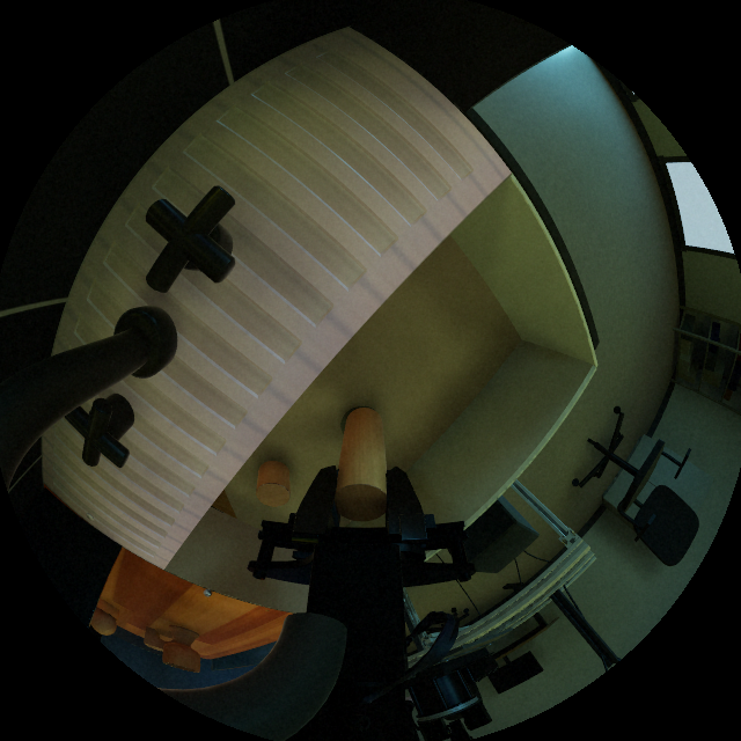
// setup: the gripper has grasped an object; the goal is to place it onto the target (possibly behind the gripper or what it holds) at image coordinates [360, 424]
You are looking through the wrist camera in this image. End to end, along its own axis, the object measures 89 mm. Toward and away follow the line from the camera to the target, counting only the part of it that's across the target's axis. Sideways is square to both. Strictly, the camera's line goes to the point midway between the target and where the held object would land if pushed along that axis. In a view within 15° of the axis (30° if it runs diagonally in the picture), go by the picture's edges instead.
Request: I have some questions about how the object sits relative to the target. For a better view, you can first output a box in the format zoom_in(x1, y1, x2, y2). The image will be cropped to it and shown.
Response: zoom_in(310, 360, 490, 540)
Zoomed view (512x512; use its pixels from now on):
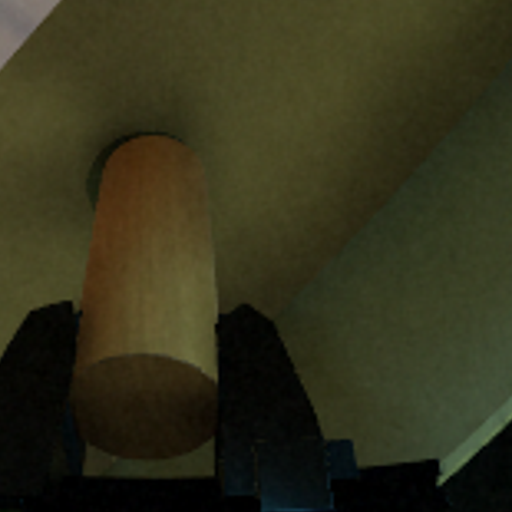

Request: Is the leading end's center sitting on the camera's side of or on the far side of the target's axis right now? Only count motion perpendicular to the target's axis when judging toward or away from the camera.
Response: camera's side

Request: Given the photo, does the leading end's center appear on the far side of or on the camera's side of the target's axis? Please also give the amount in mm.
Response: camera's side, 5.8 mm

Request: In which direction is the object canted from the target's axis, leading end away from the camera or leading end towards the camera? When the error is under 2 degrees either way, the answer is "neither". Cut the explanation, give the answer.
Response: away

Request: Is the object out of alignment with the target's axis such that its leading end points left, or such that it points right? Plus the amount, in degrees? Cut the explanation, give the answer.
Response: right, 13 degrees

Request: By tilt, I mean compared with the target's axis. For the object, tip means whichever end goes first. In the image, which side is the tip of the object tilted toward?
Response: Right

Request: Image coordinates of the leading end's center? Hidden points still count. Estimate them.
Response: (154, 181)

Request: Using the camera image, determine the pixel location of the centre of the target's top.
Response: (143, 182)

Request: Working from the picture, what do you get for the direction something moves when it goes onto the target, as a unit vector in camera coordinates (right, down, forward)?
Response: [-0.26, -0.31, 0.91]

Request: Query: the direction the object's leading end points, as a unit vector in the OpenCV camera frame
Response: [0.00, -0.29, 0.96]

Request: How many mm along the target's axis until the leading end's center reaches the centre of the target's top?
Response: 10.8 mm

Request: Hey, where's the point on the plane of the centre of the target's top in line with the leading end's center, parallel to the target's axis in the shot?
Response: (145, 163)

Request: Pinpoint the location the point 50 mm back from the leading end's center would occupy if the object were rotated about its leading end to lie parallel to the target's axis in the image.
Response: (208, 287)

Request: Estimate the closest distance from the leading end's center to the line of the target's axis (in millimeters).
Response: 6.5 mm
